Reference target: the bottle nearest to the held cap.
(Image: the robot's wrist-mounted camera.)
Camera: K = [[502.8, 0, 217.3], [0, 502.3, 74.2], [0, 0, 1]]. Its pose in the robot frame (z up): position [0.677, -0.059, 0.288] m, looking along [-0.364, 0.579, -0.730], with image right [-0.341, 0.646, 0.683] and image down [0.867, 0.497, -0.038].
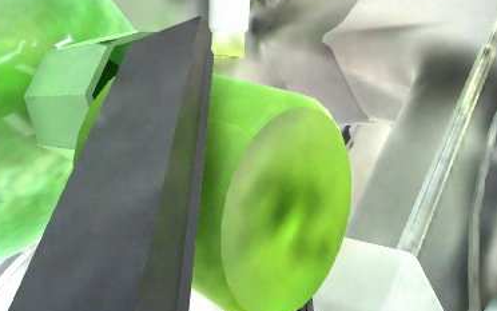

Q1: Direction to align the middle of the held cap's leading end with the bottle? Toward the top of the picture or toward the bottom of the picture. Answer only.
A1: Up

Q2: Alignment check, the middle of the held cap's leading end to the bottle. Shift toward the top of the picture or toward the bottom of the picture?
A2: Up
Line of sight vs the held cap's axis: 40 degrees

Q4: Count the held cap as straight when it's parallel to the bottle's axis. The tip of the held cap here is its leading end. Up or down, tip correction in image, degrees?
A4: Down 6°

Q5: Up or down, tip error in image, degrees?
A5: Up 6°
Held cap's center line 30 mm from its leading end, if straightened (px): (279, 167)

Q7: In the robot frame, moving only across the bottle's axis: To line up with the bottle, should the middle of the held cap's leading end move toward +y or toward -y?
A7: -y

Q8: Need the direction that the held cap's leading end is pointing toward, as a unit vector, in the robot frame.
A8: [-0.08, -0.08, -0.99]
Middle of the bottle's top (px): (153, 99)
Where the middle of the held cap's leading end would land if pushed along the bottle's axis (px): (135, 149)

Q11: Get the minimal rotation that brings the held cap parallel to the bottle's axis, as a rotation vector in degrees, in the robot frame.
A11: [4, -5, 0]

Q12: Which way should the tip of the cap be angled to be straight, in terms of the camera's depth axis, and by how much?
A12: Away from the camera, 2°

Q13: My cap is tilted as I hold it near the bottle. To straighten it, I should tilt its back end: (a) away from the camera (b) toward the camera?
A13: b
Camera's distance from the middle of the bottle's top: 10.6 cm
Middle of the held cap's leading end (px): (157, 152)
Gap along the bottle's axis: 7 mm
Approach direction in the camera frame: [-0.68, 0.04, 0.73]
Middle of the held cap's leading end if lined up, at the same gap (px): (175, 99)

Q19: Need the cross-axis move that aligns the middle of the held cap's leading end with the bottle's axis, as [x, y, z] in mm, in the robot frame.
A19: [-10.8, -1.0, 0.0]

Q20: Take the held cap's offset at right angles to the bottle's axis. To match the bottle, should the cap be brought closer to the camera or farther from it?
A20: Farther
